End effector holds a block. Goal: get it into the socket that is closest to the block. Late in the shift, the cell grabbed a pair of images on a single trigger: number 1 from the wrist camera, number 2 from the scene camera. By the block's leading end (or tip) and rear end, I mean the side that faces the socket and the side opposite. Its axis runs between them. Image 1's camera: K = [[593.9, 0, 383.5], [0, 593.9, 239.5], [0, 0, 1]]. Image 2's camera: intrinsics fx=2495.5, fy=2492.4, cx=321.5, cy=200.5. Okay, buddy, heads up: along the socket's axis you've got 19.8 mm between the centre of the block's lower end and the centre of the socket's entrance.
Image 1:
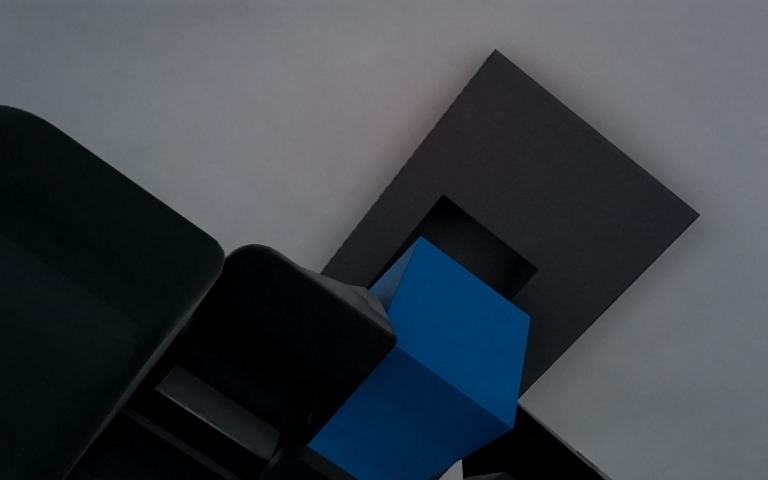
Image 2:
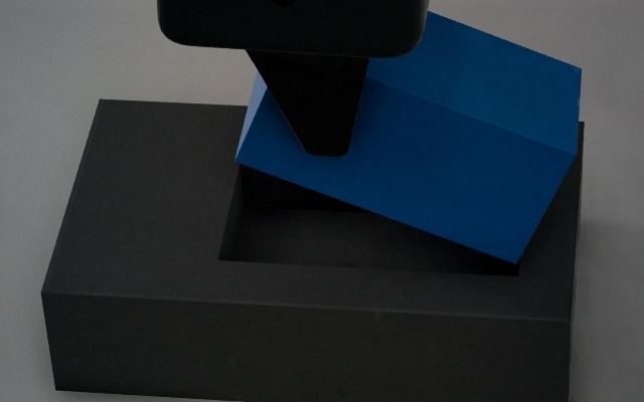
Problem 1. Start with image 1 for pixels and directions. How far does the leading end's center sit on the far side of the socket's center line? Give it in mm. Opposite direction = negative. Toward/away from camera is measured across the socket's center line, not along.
1.7
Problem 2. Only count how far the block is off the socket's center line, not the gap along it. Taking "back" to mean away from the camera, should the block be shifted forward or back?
forward
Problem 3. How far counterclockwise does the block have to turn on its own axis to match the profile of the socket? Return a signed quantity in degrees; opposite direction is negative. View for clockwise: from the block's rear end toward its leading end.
0
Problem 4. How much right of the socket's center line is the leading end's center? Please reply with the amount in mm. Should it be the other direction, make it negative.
-3.5
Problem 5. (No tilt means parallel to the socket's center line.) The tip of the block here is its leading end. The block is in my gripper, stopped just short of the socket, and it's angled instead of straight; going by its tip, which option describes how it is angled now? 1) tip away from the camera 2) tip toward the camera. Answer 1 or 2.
2
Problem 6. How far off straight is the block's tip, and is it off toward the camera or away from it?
21°, toward the camera
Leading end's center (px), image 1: (400, 344)
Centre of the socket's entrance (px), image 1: (416, 318)
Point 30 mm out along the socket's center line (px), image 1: (408, 356)
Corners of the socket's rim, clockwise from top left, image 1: (443, 194), (539, 269), (392, 428), (305, 362)
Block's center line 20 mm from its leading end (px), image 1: (382, 390)
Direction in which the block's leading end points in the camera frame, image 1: [0.29, -0.56, 0.78]
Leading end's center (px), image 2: (383, 169)
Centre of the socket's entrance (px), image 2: (375, 218)
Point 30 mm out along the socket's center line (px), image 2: (372, 134)
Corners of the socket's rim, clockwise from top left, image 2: (239, 163), (527, 177), (518, 276), (217, 260)
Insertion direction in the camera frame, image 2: [0.04, 0.76, 0.65]
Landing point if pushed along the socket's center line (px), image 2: (385, 224)
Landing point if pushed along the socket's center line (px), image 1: (405, 320)
